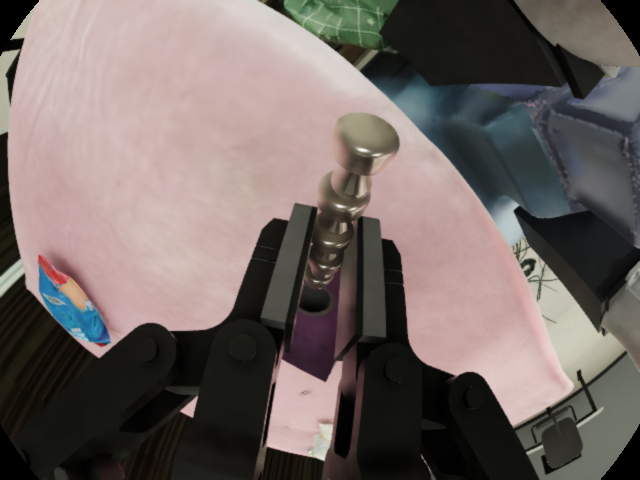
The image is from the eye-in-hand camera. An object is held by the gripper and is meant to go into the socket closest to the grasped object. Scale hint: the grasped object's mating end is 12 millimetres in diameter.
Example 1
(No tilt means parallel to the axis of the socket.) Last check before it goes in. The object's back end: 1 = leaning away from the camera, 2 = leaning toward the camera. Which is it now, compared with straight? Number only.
2
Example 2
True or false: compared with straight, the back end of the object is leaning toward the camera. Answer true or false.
true
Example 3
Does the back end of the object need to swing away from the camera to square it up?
Yes
